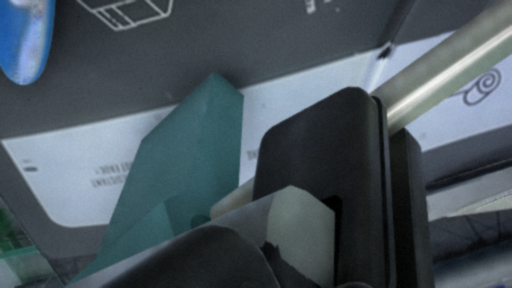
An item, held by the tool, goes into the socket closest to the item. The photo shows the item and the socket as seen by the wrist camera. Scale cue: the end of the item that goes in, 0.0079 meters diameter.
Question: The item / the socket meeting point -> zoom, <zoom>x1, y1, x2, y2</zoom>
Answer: <zoom>160, 170, 260, 270</zoom>
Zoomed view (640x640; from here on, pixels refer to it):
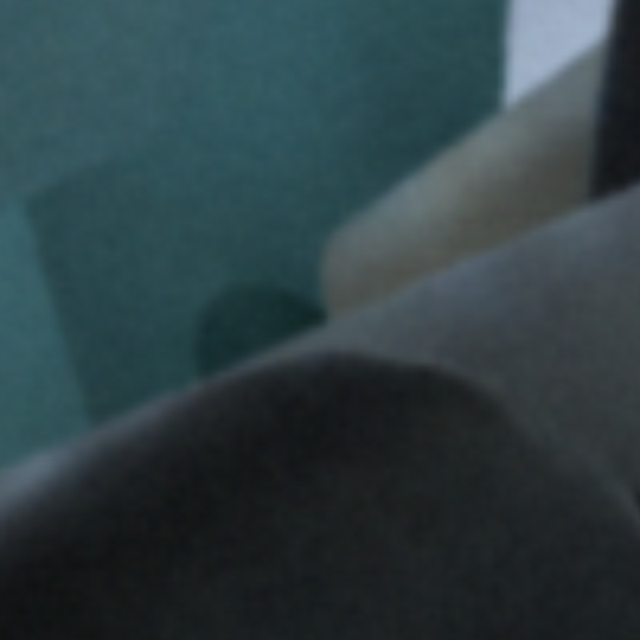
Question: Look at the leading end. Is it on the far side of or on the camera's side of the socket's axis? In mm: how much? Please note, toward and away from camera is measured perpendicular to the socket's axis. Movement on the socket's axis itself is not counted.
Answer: 0.4 mm to the far side
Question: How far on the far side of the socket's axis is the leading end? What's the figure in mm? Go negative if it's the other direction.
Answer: 0.4
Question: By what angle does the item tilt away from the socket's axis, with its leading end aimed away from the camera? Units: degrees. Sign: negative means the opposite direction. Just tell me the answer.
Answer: -4
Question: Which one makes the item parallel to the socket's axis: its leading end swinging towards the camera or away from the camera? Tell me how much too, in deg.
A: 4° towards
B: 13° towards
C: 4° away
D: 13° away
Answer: C
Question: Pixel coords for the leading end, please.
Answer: (394, 353)
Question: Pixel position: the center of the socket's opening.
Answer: (317, 418)
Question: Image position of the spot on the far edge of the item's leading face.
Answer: (440, 316)
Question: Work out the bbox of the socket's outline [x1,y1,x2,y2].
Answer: [194, 282, 435, 560]
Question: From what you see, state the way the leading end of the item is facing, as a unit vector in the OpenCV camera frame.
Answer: [-0.76, 0.56, 0.33]
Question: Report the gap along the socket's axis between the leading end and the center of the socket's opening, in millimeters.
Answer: 3.2
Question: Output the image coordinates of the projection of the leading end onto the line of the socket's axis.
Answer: (391, 359)
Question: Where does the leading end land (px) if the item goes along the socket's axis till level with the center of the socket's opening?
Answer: (321, 412)
